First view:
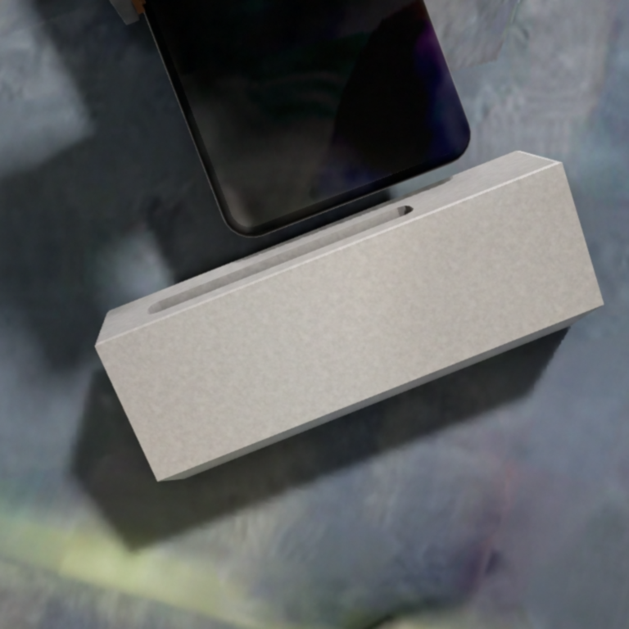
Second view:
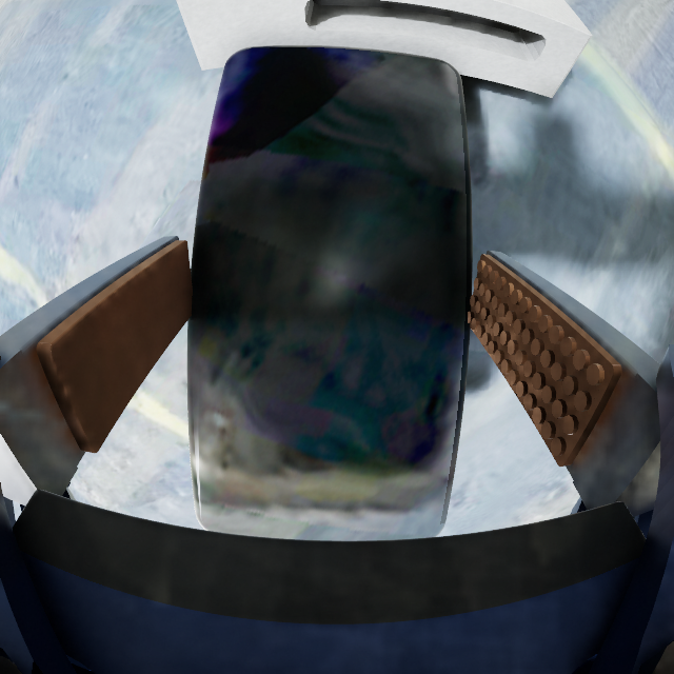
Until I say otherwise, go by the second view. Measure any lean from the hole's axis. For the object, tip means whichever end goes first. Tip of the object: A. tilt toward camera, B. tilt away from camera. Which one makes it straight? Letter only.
B

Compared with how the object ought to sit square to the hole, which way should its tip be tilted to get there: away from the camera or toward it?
Away from the camera

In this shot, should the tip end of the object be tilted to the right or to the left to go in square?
It should be tilted to the left.

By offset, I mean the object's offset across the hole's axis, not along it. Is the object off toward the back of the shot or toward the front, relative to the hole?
Toward the back

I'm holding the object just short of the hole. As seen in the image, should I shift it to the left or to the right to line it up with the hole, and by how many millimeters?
To the right, 29.6 mm

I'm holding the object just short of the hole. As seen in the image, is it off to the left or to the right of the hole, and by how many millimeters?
To the left, 29.6 mm

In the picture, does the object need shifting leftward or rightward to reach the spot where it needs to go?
It needs shifting rightward.

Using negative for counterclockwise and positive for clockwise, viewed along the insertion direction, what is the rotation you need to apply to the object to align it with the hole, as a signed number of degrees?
-2.3°

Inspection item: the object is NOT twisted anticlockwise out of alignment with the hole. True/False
True
